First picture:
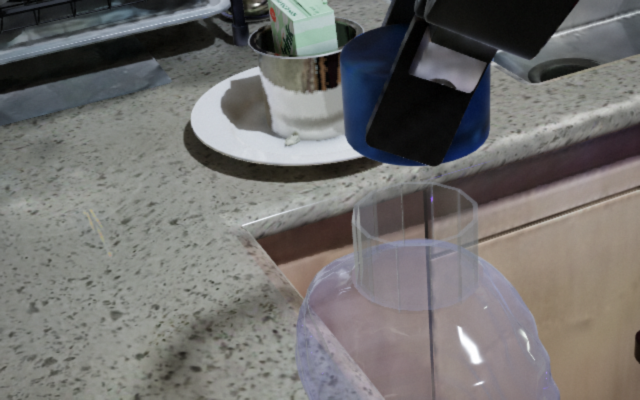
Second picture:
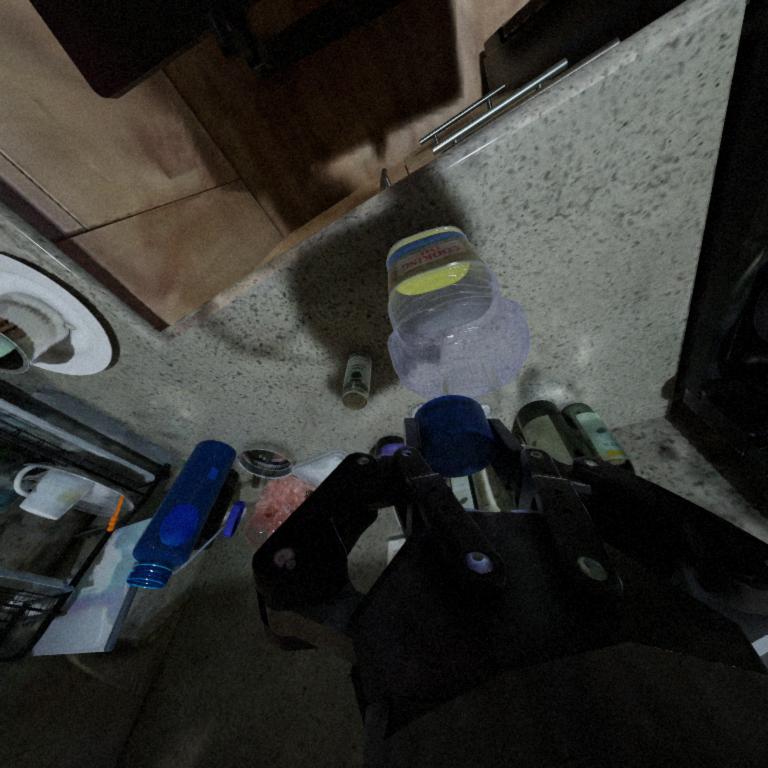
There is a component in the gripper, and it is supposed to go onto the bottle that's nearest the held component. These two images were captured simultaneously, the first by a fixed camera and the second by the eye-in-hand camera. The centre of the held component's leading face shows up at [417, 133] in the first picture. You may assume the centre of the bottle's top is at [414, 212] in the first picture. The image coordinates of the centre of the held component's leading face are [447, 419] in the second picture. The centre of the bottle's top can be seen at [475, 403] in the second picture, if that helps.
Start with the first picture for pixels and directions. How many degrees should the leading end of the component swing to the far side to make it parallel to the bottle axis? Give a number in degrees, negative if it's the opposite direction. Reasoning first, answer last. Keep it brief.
If it were straight, the component would be seen about 63° from end-on
It's seen about 62° from end-on
Its tail end leans 63 - 62 = 1° to the near side, so its leading end points to the far side
Answer: -1

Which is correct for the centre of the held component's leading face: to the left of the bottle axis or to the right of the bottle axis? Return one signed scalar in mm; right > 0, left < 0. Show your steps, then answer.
Leading end at [417, 133], bottle at [414, 212]
Gap along the axis ≈ 14.9 mm
Pushed straight on, it lands at [418, 178]
Its miss has a component of 5.8 px right
Scale that way ≈ 3.46 px/mm
Offset = 5.8 / 3.46 = 1.7 mm
Answer: 1.7

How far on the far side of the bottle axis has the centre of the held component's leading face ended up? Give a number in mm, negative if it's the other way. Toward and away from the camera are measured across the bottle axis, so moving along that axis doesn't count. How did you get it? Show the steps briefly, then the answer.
The first picture: leading end at [417, 133], bottle at [414, 212]
The second picture: leading end at [447, 419], bottle at [475, 403]
Let g be the gap along the axis, d the offset away from the first picture's camera, and s the offset to the right in the first picture
s ≈ 1.7 mm
In the first picture it looks 23.0 mm out along the axis: 0.86 g + 0.51 d = 23.0
In the second picture it looks -17.6 mm across the axis (right is positive): -0.92 d + 0.39 s = -17.6
Solving: g = 15.0 mm, d = 19.9 mm
Answer: 19.9

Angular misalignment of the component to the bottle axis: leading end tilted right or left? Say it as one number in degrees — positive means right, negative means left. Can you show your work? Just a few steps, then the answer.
Leading end at [417, 133]
10 mm back along its center line: [416, 102]
If it were straight, that would be at [415, 102]
The difference has a component of 0.2 px right
At about 3.5 px/mm, that's 0.2 / 3.5 = 0.1 mm
Its tail end leans asin(0.1 / 10) = 1° that way, so its leading end points left
Answer: -1
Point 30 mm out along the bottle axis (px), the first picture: [410, 116]
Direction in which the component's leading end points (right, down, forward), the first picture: [0.07, 0.85, 0.52]
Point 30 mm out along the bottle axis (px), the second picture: [487, 442]
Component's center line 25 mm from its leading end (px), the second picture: [456, 455]
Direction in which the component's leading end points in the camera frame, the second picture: [-0.01, -0.67, 0.75]
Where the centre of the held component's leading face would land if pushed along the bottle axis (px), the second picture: [444, 401]
